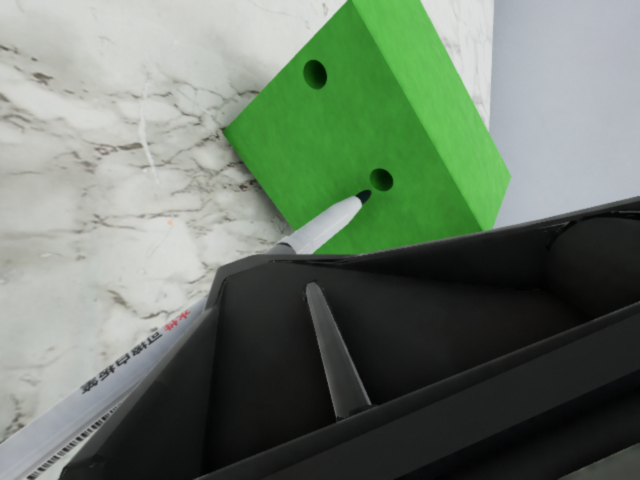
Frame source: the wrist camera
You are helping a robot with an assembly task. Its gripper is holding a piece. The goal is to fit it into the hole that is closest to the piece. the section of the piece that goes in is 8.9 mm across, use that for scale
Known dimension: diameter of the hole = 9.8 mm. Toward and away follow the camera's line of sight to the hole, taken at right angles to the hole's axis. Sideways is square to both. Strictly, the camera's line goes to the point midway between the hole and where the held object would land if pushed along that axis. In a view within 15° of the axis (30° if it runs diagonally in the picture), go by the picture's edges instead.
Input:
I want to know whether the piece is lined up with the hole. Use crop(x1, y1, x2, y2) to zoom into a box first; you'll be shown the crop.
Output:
crop(330, 150, 430, 250)
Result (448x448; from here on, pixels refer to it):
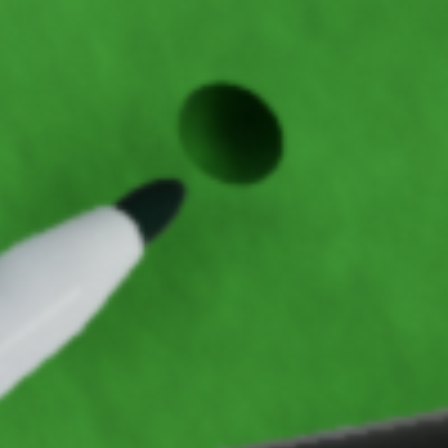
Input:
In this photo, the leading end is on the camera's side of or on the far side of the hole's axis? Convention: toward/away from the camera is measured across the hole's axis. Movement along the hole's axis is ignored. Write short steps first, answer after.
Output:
Leading end at (181, 185), hole at (229, 135)
Gap along the axis ≈ 4.3 mm
Pushed straight in, it lands at (202, 161)
Its miss has a component of 38.0 px away from the camera
Scale that way ≈ 9.47 px/mm
Offset = 38.0 / 9.47 = 4.0 mm
Answer: Far side
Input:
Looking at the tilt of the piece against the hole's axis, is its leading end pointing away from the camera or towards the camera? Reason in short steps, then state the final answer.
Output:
If it were straight, the piece would be seen about 39° from end-on
It's seen about 49° from end-on
Its back end leans 49 - 39 = 10° away from the camera, so its leading end points towards the camera
Answer: Towards
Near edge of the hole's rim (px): (261, 98)
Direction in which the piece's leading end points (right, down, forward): [0.68, -0.54, 0.50]
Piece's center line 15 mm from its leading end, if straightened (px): (101, 276)
